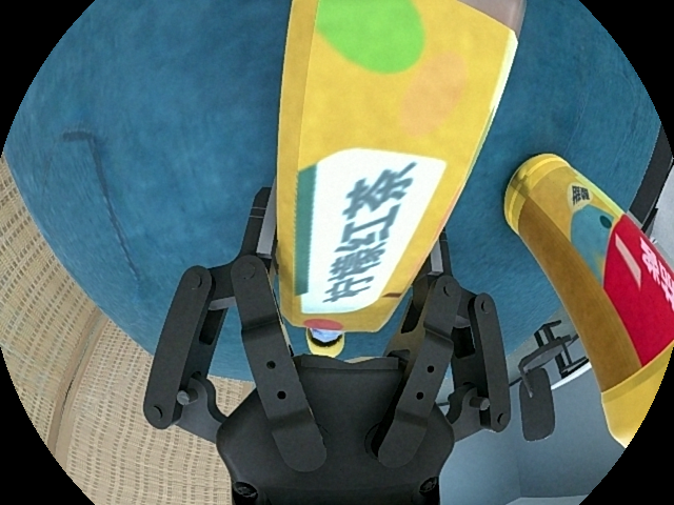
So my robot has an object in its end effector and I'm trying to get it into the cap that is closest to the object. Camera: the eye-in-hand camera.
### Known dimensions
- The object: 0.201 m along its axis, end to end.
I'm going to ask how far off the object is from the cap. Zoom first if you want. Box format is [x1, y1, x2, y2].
[260, 240, 370, 350]
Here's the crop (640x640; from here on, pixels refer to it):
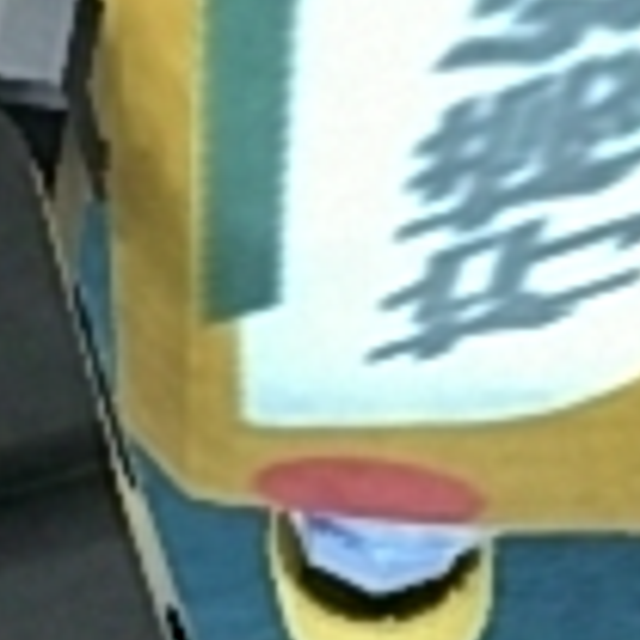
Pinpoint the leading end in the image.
(380,509)
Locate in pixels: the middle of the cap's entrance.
(380,530)
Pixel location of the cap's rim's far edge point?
(373,448)
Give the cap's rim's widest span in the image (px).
197
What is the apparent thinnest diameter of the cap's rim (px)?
166
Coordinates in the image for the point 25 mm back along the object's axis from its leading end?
(406,410)
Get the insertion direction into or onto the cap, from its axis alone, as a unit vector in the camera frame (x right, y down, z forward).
[0.00, 0.73, 0.68]
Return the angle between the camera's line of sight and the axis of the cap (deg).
28.6
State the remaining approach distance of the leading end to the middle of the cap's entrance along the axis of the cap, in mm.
4.6 mm
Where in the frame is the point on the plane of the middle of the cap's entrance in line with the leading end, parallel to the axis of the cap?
(382,526)
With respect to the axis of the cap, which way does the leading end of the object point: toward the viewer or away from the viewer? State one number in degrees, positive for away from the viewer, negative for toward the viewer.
3.1
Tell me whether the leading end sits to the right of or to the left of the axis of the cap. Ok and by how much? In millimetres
0.3 mm right
